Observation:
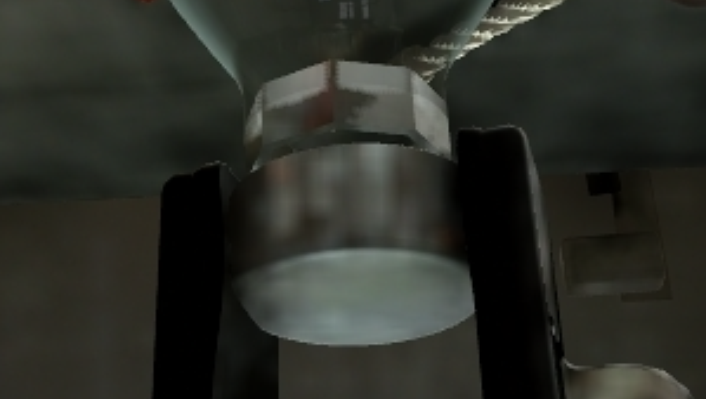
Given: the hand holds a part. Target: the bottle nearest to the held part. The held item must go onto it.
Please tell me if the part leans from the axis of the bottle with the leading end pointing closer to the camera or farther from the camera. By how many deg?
2 degrees farther

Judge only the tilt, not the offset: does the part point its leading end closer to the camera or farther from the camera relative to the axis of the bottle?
farther

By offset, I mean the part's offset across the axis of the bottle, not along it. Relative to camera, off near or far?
Near

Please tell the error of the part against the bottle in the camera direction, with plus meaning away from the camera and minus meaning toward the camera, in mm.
-3 mm

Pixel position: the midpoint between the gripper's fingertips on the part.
(354, 185)

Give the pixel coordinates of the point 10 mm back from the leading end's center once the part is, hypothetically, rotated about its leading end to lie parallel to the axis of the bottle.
(359, 287)

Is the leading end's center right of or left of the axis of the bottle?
right

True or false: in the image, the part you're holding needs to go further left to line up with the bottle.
True

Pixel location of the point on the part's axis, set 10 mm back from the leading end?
(359, 286)

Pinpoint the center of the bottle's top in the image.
(347, 173)

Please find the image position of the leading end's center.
(355, 206)

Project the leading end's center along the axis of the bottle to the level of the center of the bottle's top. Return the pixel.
(353, 162)
